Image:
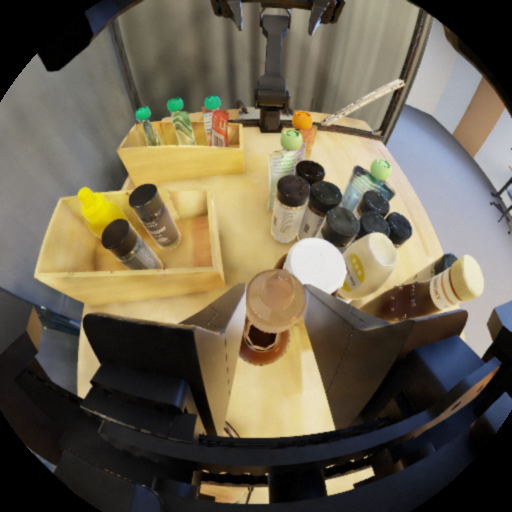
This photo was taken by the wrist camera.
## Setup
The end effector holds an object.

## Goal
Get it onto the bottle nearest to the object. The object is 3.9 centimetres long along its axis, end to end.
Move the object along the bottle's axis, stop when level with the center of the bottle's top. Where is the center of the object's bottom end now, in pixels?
[268, 316]

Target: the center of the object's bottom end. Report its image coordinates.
[272, 306]

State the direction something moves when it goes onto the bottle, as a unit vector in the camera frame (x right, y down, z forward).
[-0.01, 0.45, 0.89]

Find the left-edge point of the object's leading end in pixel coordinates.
[244, 306]

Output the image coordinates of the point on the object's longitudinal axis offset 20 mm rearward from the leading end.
[277, 292]

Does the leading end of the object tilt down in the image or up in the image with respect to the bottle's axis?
down

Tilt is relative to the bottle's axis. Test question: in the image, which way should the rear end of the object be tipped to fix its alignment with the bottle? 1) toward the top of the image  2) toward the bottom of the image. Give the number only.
2

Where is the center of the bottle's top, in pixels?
[263, 332]

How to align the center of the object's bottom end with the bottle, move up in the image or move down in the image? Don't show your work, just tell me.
down

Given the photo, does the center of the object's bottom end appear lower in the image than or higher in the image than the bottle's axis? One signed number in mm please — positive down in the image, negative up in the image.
-11.2

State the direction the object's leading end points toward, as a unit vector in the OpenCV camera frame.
[-0.03, 0.53, 0.85]
